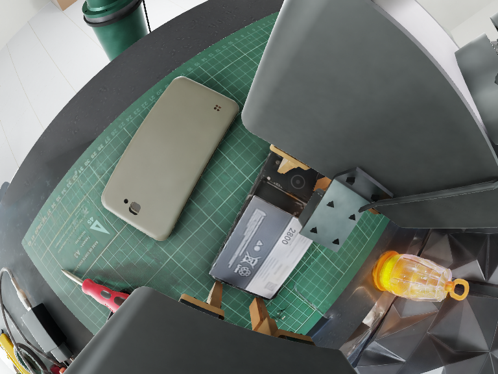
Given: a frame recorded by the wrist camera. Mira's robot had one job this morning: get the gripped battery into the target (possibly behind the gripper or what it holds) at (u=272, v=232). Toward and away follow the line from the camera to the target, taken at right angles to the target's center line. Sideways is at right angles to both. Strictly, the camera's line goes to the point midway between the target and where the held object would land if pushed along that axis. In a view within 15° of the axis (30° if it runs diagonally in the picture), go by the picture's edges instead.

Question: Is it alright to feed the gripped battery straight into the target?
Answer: Not yet. Tilt the gripped battery's rear end 20° up in the image, pivoting on its leading end. Move the gripped battery 19.1 mm up in the image and 5.1 mm away from the camera. Then guide it straight in.
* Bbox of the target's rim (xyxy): [220, 175, 318, 284]
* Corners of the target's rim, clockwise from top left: [262, 175], [318, 207], [281, 284], [220, 257]
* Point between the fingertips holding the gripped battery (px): [236, 296]
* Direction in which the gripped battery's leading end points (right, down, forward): [0.00, -0.18, 0.98]
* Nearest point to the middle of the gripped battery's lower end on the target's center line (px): [279, 234]
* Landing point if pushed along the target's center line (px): [257, 248]
